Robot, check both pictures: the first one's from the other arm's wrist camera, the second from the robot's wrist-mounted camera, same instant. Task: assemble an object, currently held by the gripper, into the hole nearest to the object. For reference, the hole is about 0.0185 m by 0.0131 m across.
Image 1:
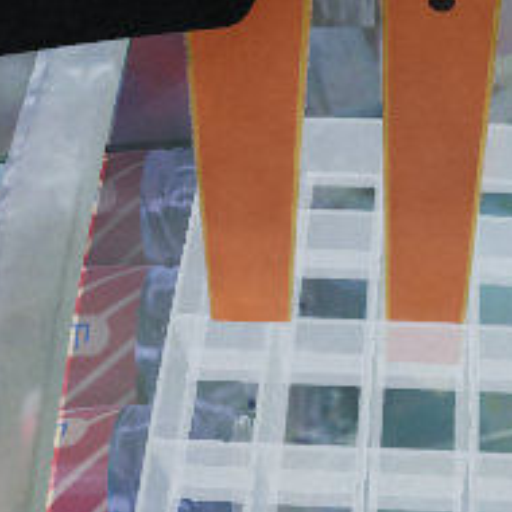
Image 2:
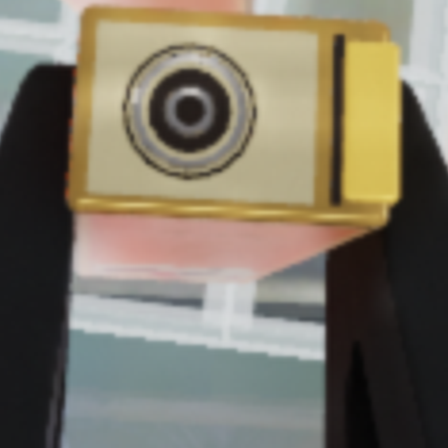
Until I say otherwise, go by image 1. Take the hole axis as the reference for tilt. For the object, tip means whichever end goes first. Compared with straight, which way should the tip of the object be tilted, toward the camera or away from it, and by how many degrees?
Toward the camera, 6°
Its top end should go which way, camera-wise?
Away from the camera.
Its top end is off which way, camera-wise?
Toward the camera.
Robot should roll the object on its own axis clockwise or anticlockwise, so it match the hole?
clockwise
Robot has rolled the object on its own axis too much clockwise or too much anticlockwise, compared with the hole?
anticlockwise
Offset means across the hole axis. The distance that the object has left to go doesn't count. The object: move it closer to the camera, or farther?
Farther
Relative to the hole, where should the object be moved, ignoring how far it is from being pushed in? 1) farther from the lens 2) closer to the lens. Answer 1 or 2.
1
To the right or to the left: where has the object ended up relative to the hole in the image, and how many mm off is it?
To the right, 3.0 mm
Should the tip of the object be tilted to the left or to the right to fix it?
The tip should be tilted to the right.
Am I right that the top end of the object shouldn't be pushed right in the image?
Yes
